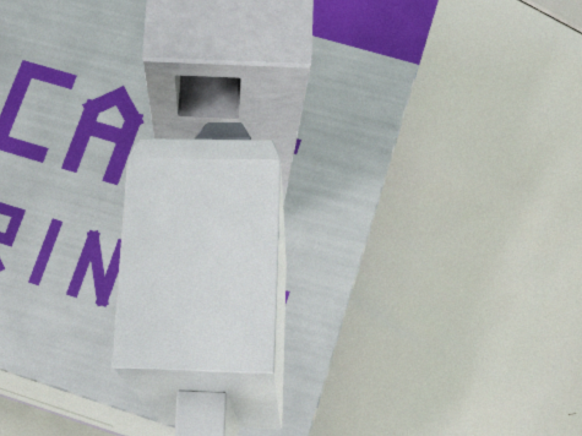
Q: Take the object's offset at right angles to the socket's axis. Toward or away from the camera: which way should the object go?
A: Away from the camera

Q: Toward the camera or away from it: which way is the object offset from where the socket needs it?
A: Toward

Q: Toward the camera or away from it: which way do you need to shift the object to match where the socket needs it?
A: Away

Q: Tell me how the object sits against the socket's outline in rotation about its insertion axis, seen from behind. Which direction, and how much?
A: Counterclockwise, 4 degrees

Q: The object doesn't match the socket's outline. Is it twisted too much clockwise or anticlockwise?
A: anticlockwise

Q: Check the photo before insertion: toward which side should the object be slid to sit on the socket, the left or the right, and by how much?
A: The left, 3.2 mm

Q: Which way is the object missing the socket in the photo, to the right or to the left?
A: It's missing it to the right.
